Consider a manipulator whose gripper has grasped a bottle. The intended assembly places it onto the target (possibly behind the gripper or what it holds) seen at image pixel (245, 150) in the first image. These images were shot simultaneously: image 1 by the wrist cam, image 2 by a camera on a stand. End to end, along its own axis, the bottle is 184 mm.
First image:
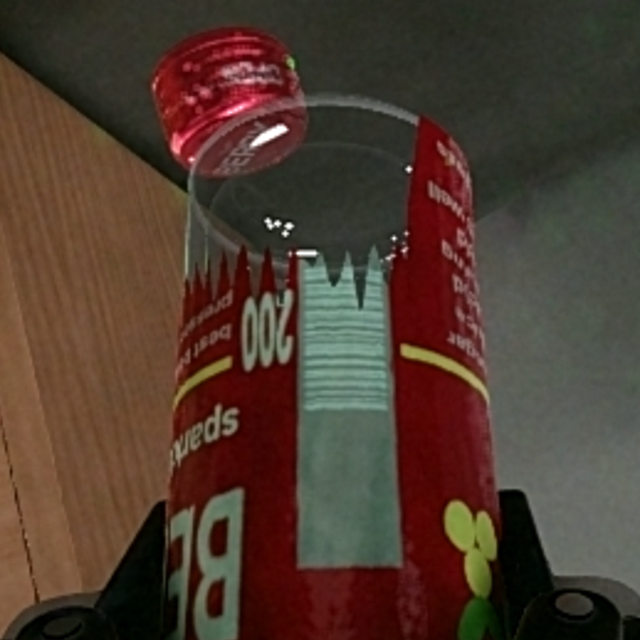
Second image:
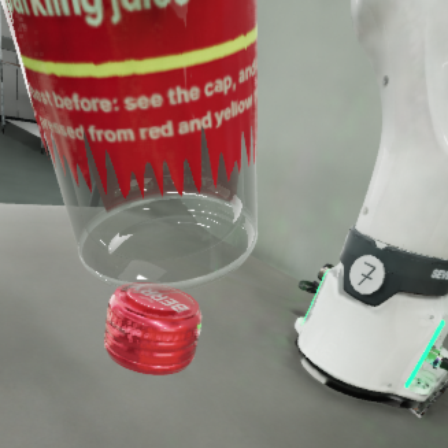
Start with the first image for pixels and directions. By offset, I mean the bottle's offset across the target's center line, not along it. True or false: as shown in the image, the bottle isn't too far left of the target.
True
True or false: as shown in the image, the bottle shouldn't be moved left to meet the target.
False
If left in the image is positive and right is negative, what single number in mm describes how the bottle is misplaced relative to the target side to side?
-14 mm
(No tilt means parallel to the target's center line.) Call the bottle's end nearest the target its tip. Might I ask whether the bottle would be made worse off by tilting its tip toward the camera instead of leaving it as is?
No
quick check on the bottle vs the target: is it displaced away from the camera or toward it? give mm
away from the camera, 2 mm
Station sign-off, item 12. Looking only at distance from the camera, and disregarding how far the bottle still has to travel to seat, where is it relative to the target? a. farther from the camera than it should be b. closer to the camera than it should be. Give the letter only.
a
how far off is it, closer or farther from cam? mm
farther, 2 mm
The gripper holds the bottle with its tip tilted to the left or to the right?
The tip is tilted to the right.
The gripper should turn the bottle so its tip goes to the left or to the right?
So the tip goes to the left.
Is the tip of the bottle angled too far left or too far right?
Too far right
